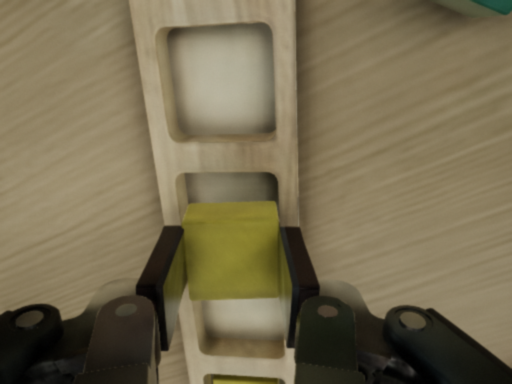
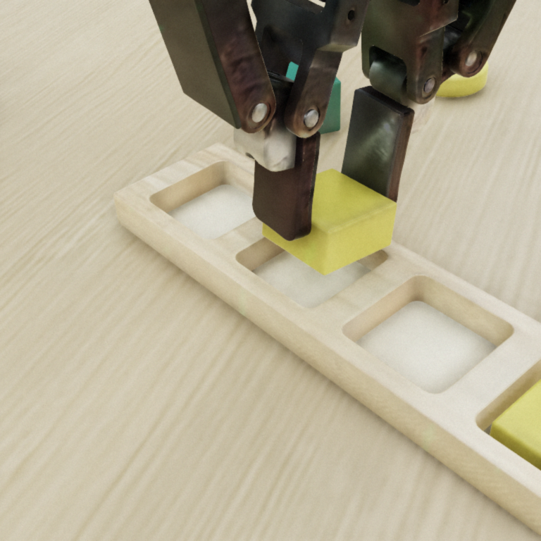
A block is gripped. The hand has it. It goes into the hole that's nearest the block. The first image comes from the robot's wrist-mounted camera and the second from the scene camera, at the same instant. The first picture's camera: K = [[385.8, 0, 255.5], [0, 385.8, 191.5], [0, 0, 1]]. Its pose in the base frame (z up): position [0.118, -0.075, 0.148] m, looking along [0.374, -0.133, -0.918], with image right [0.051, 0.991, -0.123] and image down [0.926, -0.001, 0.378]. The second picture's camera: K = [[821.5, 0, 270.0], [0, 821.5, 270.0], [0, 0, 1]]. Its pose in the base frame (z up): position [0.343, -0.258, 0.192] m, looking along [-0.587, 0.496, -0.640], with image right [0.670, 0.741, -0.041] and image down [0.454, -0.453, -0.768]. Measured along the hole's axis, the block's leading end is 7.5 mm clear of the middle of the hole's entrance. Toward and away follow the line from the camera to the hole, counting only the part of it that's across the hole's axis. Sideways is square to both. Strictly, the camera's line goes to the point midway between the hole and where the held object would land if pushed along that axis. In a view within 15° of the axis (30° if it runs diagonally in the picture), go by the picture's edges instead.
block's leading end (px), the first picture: (234, 239)
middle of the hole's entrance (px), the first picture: (229, 219)
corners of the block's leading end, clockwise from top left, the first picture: (188, 202), (275, 199), (276, 272), (195, 275)
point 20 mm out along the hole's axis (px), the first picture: (218, 245)
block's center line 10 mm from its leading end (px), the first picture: (233, 252)
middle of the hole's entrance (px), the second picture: (311, 256)
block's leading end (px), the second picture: (326, 240)
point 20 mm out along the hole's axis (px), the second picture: (310, 208)
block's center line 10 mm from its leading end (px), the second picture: (328, 214)
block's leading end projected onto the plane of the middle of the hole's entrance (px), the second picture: (326, 258)
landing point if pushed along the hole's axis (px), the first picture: (237, 229)

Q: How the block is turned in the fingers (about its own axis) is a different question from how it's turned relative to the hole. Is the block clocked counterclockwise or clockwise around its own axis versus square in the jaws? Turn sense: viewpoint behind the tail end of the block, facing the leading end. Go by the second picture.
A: counterclockwise

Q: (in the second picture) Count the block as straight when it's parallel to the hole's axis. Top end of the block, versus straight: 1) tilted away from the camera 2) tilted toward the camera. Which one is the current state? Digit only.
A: 1

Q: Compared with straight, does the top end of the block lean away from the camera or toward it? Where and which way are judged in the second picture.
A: away

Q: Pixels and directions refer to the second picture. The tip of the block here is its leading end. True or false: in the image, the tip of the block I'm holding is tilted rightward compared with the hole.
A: False

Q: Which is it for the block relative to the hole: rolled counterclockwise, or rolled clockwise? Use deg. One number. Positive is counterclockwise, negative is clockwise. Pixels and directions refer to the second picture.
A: -1

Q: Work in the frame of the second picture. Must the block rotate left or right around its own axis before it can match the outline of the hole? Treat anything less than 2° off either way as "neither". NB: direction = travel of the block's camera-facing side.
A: neither

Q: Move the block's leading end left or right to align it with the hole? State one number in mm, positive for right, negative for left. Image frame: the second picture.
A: -5

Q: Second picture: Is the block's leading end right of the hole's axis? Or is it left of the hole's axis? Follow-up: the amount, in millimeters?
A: right, 5 mm

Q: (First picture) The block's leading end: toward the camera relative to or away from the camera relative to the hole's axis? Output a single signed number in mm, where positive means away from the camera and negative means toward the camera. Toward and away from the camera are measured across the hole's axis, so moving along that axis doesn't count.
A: +3

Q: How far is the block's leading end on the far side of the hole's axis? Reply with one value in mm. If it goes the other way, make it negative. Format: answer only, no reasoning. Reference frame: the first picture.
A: +3
